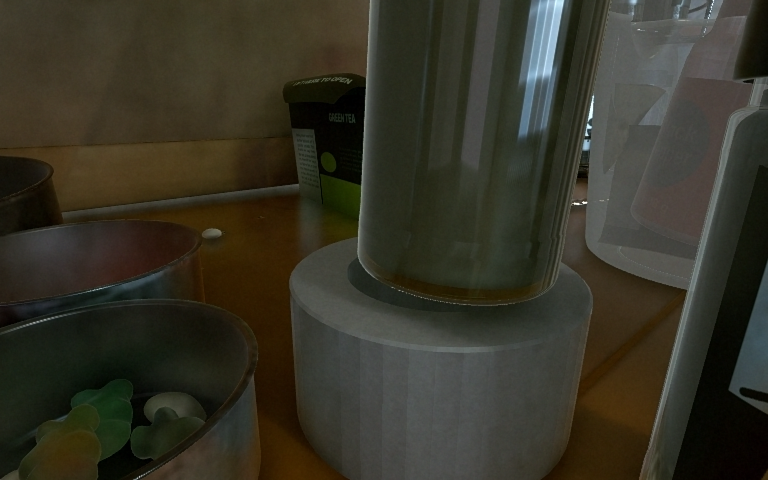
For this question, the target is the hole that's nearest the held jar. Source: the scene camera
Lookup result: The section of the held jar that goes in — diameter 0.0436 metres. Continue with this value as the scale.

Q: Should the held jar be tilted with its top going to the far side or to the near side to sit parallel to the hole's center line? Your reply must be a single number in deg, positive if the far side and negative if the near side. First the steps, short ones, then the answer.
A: If it were straight, the held jar would be seen about 69° from end-on
It's seen about 70° from end-on
Its top leans 70 - 69 = 1° to the far side, so its bottom points to the near side
Answer: -1
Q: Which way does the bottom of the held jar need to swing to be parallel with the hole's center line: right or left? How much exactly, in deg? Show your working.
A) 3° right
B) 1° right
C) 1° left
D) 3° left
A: Bottom at [453, 266]
50 mm back along its center line: [482, 21]
If it were straight, that would be at [469, 20]
The difference has a component of 13.4 px right
At about 5.35 px/mm, that's 13.4 / 5.35 = 2.5 mm
Its top leans asin(2.5 / 50) = 3° that way, so its bottom points left
Answer: A
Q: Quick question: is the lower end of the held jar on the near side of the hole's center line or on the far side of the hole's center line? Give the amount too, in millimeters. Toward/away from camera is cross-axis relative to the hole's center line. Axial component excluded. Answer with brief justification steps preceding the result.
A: Bottom at [453, 266], hole at [435, 270]
Gap along the axis ≈ 4.8 mm
Pushed straight in, it lands at [452, 285]
Its miss has a component of 13.5 px to the near side
Scale that way ≈ 1.6 px/mm
Offset = 13.5 / 1.6 = 8.4 mm
Answer: 8.4 mm to the near side
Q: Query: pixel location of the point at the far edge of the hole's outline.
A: [438, 243]
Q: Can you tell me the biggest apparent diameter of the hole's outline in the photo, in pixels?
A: 182
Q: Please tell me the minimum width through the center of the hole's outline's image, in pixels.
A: 68
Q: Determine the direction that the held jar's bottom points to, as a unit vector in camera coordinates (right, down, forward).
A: [-0.06, 0.95, 0.30]
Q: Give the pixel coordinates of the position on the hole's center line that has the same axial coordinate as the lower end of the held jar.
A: [436, 252]
